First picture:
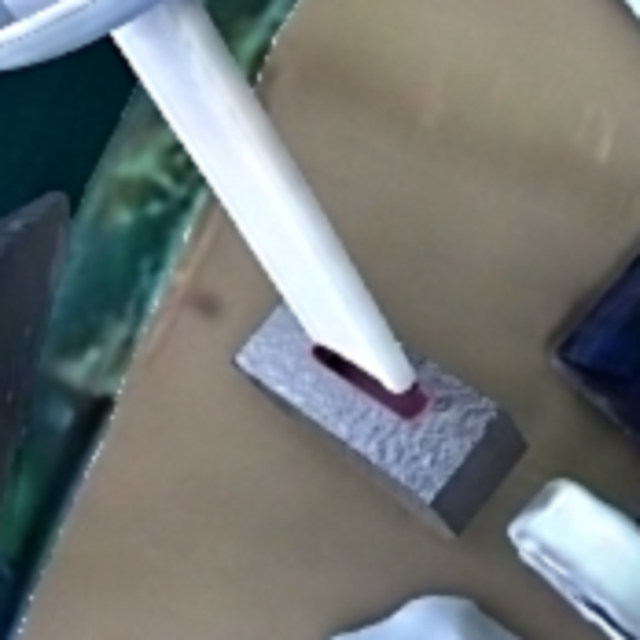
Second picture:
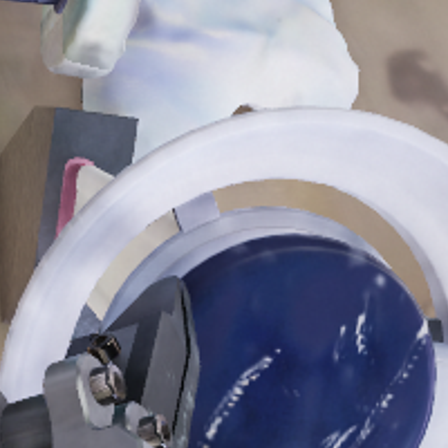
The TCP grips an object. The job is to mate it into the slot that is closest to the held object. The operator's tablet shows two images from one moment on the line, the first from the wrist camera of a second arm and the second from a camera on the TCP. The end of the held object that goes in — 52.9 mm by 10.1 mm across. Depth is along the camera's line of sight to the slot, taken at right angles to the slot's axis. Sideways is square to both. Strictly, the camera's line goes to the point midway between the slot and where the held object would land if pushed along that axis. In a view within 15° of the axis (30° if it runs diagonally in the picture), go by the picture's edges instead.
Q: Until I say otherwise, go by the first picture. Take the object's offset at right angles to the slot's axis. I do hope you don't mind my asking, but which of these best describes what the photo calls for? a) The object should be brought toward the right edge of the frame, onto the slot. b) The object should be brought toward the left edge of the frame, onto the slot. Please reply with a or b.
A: b

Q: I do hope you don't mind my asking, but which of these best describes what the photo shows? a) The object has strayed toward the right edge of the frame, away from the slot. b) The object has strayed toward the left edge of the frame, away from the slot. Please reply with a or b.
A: a

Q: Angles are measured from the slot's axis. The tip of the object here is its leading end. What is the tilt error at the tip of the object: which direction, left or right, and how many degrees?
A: Left, 5°

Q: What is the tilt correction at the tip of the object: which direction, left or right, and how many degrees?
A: Right, 5°

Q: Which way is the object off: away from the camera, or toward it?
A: toward

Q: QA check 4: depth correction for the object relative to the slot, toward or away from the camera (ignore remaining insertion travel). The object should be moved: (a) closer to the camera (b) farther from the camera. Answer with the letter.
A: b

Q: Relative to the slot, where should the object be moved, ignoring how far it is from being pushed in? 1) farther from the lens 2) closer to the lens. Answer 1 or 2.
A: 1

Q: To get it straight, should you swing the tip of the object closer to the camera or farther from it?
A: farther

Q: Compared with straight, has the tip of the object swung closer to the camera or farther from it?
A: closer

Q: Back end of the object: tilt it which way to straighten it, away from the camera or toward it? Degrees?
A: Toward the camera, 6°
